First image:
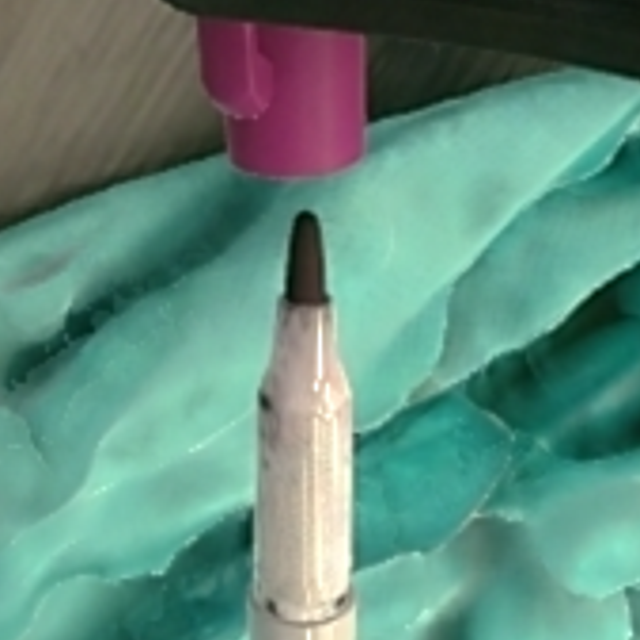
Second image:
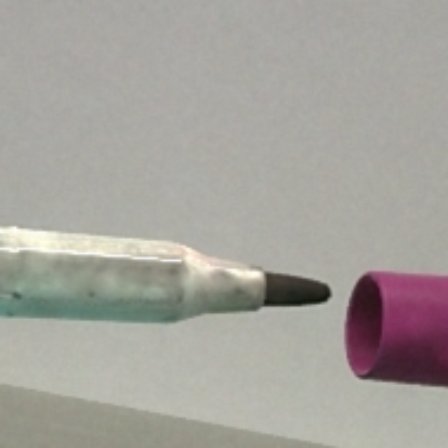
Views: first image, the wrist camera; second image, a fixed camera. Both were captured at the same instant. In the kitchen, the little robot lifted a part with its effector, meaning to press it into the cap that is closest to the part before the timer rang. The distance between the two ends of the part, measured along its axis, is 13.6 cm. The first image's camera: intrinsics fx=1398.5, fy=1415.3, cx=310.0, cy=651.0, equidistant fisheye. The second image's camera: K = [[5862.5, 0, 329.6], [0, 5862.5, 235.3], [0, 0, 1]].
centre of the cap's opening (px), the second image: [364, 324]
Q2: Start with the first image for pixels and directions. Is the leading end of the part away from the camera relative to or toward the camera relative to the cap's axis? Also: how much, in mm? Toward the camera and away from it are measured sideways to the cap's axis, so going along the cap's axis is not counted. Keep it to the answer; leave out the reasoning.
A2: toward, 2.9 mm
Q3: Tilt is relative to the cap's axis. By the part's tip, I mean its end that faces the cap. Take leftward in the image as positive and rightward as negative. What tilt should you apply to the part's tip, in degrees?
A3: 3°
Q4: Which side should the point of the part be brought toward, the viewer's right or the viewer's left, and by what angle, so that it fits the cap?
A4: The viewer's left, 3°
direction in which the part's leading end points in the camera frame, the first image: [0.01, -0.79, -0.62]
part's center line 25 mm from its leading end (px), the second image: [86, 277]
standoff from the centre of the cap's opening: 3.5 mm
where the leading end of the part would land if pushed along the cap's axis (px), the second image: [363, 296]
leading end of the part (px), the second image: [330, 293]
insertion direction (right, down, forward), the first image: [-0.04, -0.78, -0.62]
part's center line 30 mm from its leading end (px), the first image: [302, 533]
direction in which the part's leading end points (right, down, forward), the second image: [0.95, 0.06, 0.31]
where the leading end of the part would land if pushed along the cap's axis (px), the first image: [304, 168]
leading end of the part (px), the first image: [306, 210]
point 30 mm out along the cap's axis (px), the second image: [75, 301]
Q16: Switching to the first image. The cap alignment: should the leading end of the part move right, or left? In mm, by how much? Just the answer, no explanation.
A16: left, 0.5 mm
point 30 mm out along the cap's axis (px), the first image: [312, 481]
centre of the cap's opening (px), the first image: [296, 157]
